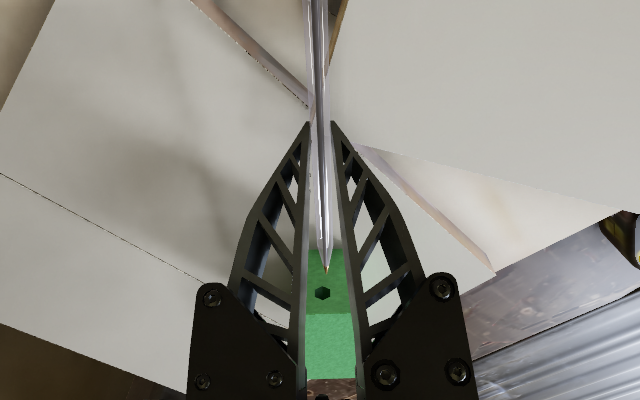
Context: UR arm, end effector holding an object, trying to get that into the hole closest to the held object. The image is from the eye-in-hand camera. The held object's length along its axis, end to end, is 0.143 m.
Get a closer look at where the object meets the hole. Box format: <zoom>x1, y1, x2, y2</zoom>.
<zoom>270, 220, 370, 320</zoom>
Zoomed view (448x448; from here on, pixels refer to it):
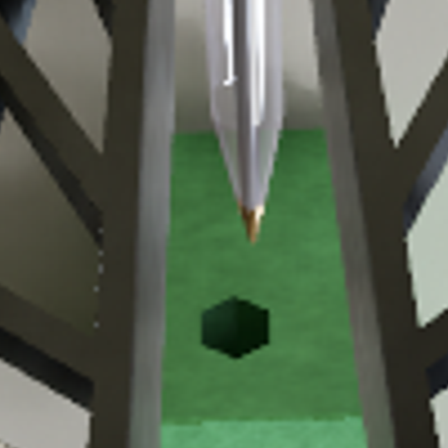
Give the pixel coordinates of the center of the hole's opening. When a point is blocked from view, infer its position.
[235, 327]
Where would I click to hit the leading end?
[252, 240]
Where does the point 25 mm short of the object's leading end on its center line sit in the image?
[245, 61]
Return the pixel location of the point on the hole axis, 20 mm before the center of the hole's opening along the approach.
[228, 199]
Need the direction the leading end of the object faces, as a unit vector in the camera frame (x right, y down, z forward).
[0.04, 0.78, 0.62]
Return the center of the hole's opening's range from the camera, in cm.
18.9 cm
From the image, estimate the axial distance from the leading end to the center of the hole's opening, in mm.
16 mm
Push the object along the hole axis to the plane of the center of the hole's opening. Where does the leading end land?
[256, 339]
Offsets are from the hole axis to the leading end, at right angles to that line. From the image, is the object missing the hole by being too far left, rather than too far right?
No
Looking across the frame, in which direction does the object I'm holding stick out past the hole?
To the right.
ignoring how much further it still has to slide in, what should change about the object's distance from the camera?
make it farther
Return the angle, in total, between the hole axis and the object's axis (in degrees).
1°
